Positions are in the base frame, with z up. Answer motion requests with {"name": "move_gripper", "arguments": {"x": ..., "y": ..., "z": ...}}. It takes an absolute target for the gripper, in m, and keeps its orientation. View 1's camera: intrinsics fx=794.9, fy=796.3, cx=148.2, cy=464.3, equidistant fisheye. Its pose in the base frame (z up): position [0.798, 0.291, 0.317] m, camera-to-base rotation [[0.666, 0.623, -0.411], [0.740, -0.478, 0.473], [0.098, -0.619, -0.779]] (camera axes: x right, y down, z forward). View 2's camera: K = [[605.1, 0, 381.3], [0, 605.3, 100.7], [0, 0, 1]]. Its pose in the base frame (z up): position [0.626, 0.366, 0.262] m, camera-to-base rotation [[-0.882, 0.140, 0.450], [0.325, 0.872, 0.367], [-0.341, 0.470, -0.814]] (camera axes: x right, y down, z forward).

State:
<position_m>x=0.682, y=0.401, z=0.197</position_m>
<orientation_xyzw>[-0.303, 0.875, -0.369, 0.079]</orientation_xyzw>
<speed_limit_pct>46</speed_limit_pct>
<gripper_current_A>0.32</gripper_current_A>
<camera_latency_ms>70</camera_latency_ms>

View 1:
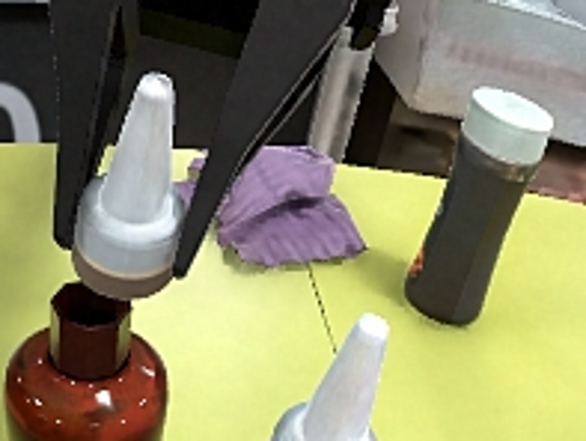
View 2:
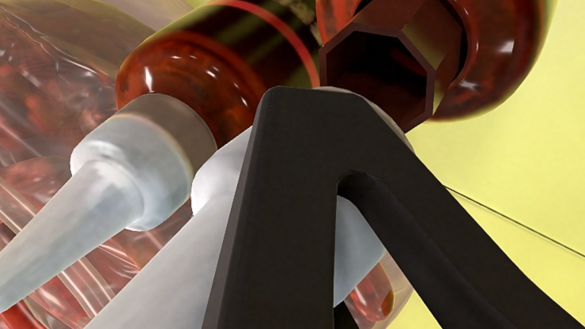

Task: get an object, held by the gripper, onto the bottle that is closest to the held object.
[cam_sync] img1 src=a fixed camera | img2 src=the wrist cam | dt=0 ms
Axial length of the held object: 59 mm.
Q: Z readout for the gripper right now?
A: 0.197

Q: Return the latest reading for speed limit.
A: 46%
